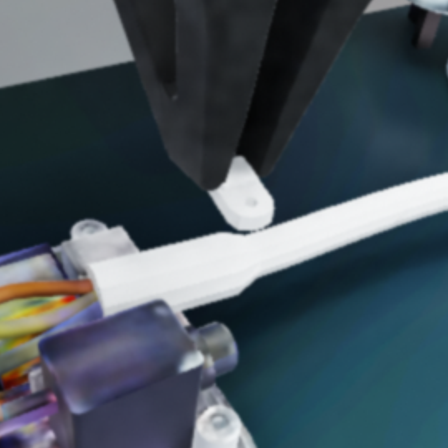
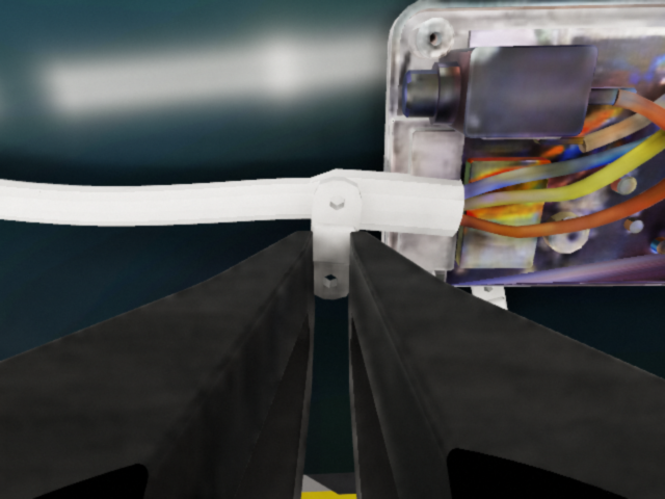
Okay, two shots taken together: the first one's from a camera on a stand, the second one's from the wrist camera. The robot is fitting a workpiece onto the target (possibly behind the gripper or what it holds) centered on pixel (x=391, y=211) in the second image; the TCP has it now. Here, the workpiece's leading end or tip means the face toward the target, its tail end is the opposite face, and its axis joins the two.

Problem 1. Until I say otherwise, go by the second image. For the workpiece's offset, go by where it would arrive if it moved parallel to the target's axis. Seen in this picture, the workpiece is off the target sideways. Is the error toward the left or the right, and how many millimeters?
Toward the left, 11.0 mm
